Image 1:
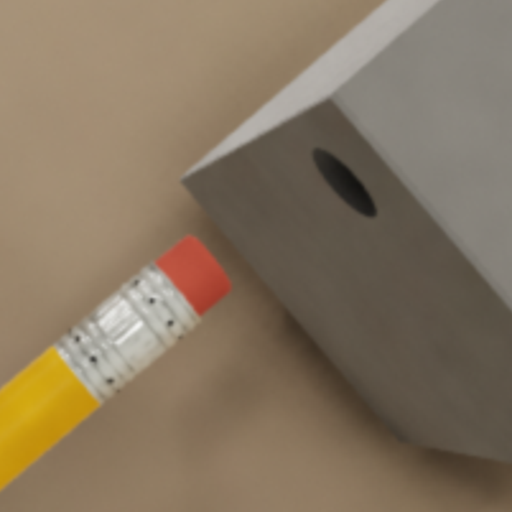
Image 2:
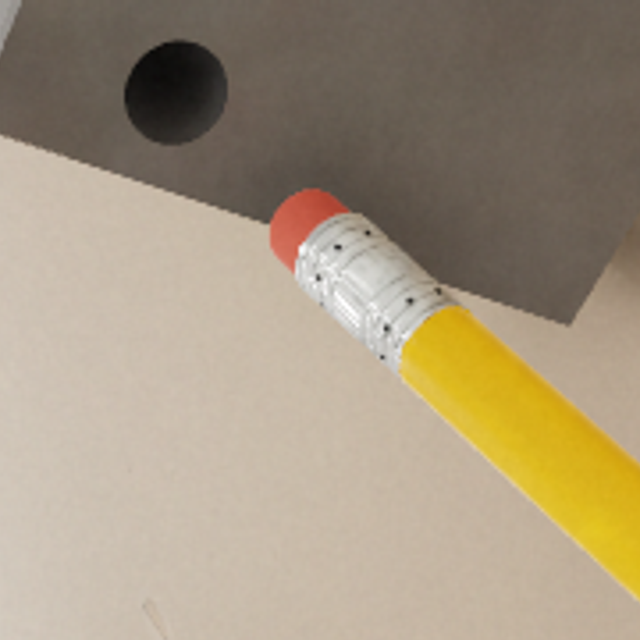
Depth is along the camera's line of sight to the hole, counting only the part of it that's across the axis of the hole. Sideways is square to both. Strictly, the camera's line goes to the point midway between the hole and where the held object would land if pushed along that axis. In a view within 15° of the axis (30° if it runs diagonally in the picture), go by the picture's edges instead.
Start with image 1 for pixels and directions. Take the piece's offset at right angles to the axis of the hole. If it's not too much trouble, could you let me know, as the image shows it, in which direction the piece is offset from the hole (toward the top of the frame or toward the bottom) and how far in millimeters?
Toward the top of the frame, 2.7 mm

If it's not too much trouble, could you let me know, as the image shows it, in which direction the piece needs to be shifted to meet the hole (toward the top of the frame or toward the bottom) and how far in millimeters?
Toward the bottom of the frame, 2.7 mm

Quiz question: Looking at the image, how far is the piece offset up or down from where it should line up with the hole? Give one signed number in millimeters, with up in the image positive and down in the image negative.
+2.7 mm

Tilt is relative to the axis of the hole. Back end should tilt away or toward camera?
toward

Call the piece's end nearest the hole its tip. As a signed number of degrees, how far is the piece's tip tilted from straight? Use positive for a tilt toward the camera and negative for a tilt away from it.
+7°

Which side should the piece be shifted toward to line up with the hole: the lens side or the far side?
the lens side

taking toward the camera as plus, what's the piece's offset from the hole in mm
-4.4 mm

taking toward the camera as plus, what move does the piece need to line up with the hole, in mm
+4.4 mm
